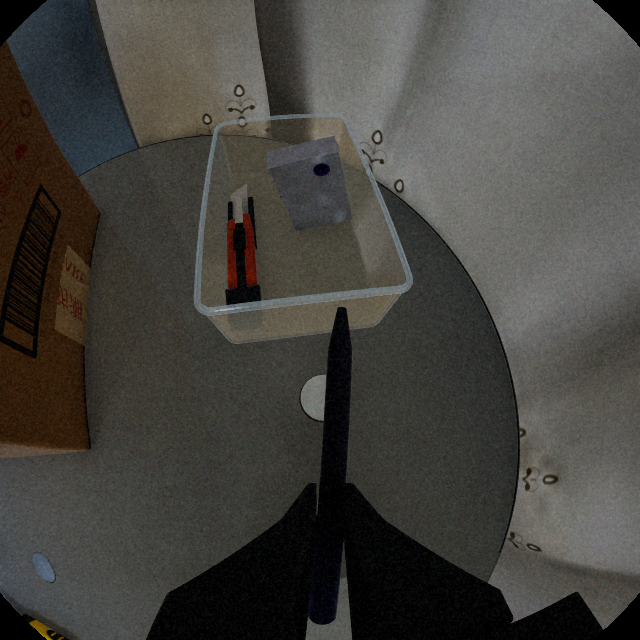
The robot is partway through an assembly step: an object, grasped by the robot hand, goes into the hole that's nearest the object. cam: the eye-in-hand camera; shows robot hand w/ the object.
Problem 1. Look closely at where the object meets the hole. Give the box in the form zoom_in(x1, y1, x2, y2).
zoom_in(180, 90, 490, 400)
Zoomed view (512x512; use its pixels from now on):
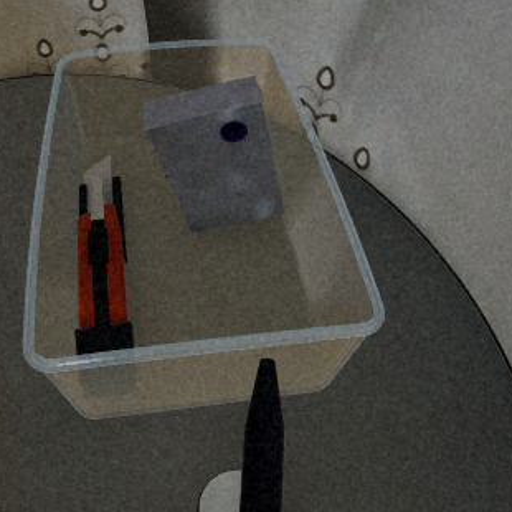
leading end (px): (267,357)
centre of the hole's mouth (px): (233,131)
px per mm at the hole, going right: 2.7
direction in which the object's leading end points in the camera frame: [0.06, -0.93, 0.36]
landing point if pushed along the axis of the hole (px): (232,128)
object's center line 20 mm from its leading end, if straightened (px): (277,432)
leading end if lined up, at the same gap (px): (268,360)
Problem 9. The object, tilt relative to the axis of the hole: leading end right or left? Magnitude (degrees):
9.1° right
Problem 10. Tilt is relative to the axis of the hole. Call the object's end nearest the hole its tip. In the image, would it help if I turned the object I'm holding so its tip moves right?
No
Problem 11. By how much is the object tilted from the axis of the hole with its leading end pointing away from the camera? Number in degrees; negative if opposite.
-0.3
